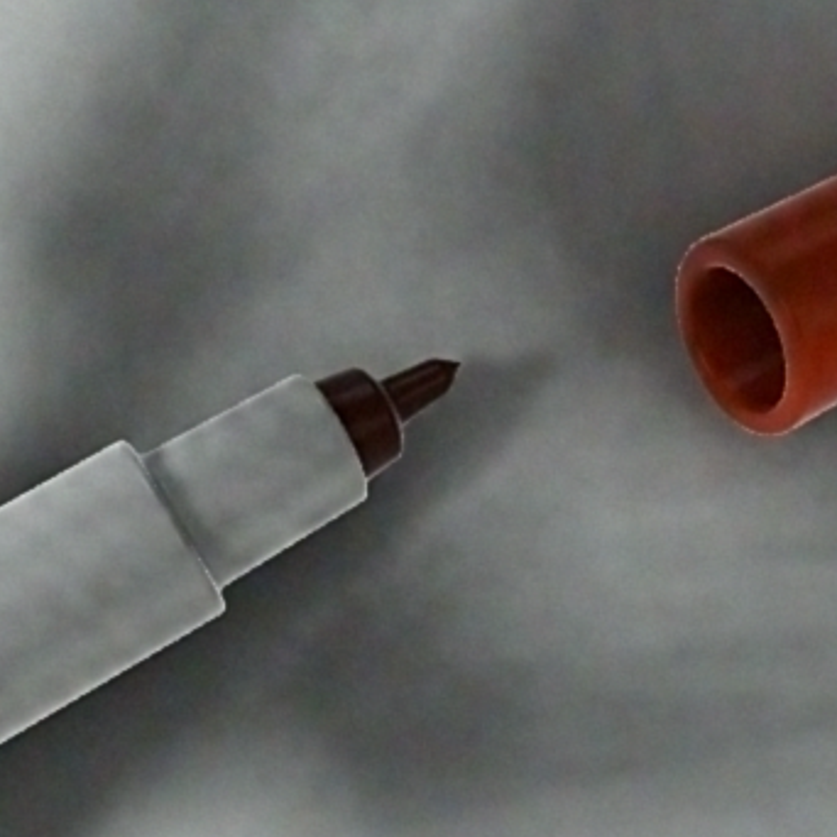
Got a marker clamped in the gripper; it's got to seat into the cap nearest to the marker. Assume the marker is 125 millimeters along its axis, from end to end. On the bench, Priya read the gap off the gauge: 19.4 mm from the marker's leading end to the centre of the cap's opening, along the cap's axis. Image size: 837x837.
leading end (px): (461, 362)
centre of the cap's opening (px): (732, 343)
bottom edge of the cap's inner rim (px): (761, 413)
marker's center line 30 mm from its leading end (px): (132, 551)
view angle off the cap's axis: 63 degrees
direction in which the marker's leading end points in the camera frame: [0.85, -0.51, 0.11]
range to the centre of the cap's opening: 8.2 cm
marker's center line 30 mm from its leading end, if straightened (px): (127, 534)
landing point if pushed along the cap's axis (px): (676, 252)

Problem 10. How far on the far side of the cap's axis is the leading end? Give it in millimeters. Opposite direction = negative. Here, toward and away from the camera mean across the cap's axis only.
2.5

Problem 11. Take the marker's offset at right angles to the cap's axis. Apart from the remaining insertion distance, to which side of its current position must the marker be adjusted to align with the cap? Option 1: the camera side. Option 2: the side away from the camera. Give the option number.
1

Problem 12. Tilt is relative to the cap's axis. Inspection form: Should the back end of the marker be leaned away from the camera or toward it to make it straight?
The back end should be leaned 6° away from the camera.

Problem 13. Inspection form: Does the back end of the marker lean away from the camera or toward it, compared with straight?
The back end leans 6° toward the camera.

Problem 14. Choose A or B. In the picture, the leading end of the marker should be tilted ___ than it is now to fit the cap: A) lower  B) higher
A
